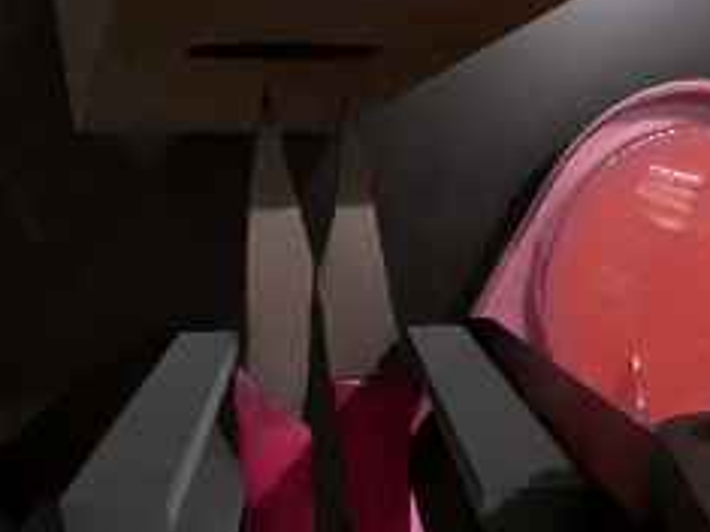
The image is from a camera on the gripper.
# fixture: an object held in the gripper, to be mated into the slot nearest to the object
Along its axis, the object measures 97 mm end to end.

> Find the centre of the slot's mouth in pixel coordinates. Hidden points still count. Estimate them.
(286, 51)

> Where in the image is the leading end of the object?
(304, 86)

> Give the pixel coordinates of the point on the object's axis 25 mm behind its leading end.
(318, 315)

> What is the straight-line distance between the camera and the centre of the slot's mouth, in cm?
11.6 cm

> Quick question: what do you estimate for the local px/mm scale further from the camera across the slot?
2.3

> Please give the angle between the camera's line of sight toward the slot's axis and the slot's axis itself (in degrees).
78

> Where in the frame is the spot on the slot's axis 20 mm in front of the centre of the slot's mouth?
(301, 247)

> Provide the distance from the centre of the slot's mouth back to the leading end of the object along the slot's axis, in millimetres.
3

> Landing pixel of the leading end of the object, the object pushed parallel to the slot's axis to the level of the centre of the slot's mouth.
(302, 55)

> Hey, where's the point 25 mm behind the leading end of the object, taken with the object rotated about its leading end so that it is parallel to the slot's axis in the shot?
(320, 315)

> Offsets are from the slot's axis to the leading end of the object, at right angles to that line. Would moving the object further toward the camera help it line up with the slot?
Yes

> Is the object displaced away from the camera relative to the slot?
Yes
